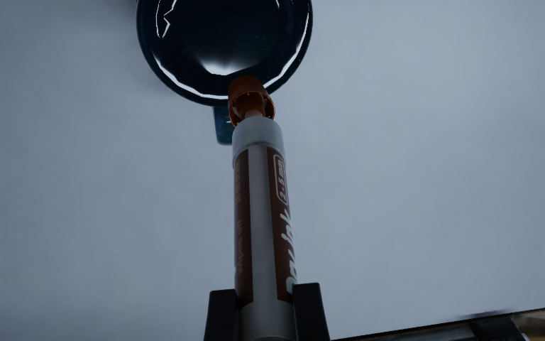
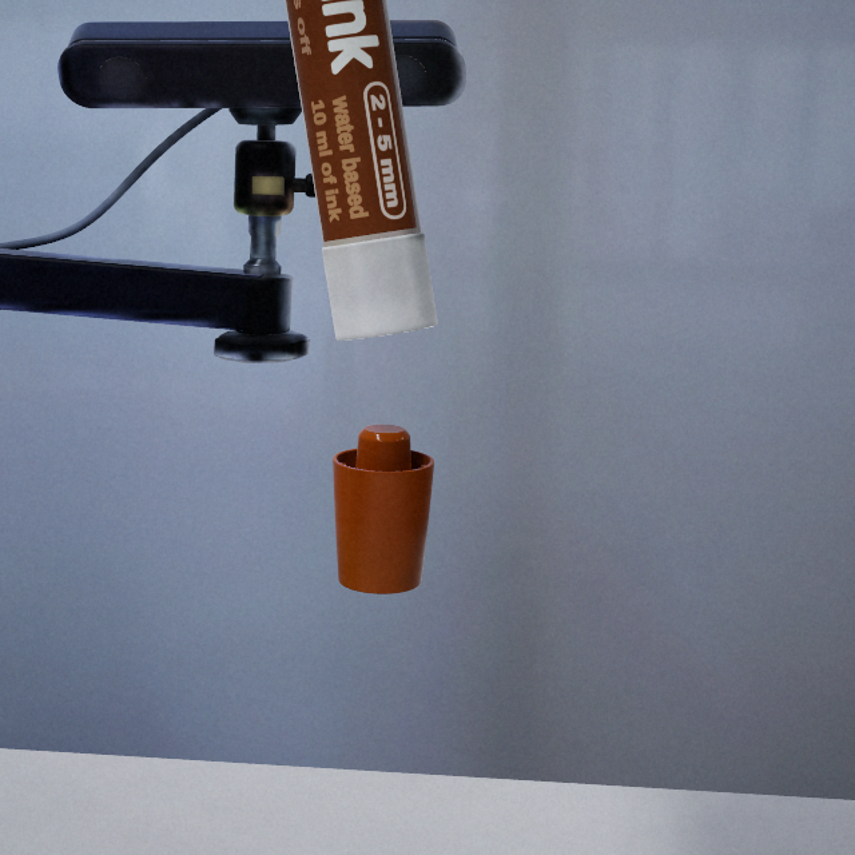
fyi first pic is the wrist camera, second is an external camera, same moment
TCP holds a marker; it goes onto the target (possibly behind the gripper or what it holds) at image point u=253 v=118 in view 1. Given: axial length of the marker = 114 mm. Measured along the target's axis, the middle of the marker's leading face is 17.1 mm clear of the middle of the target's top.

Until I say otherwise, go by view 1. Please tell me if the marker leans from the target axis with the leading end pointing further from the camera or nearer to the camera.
nearer
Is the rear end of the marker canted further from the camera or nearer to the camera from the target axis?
further
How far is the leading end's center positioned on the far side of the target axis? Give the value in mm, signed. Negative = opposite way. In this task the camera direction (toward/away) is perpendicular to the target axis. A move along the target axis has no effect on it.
0
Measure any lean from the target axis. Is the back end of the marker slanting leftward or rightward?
It slants leftward.
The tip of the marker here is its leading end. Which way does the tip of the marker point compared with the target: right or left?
Right
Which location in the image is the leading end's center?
(257, 136)
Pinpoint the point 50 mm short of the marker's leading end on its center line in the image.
(263, 236)
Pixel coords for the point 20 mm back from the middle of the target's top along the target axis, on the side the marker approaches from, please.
(259, 140)
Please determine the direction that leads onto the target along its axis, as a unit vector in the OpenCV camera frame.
[-0.13, -0.45, 0.88]
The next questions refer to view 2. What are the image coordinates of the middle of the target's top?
(384, 428)
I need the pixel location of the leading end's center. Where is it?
(387, 332)
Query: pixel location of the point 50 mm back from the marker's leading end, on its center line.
(342, 42)
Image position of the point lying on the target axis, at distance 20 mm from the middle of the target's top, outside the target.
(387, 316)
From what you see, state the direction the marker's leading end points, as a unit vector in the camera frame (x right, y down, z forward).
[0.15, 0.98, 0.11]
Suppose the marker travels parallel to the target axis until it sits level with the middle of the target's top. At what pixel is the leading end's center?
(384, 428)
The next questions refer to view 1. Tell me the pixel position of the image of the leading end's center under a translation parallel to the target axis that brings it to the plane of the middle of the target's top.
(252, 118)
